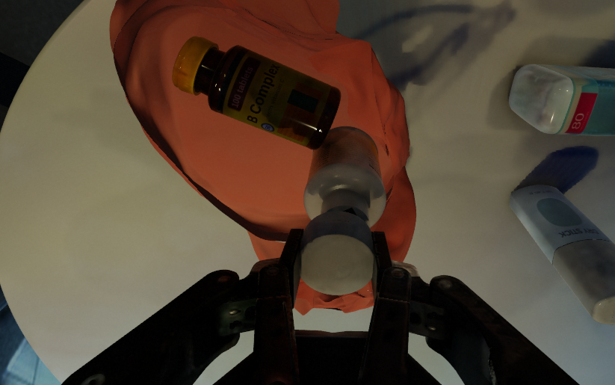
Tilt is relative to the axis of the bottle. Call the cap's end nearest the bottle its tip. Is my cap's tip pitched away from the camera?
Yes.

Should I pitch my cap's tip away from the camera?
No.

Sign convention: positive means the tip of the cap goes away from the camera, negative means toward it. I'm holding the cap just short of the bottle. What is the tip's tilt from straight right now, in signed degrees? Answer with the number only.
2

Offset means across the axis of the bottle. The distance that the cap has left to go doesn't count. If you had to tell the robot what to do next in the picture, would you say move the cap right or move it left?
I'd say move it right.

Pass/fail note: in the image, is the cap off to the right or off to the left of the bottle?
Off to the left

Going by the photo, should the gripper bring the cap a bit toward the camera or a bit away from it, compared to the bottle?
A bit away from the camera, 7.6 mm.

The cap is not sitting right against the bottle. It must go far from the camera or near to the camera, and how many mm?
Far from the camera, by 7.6 mm.
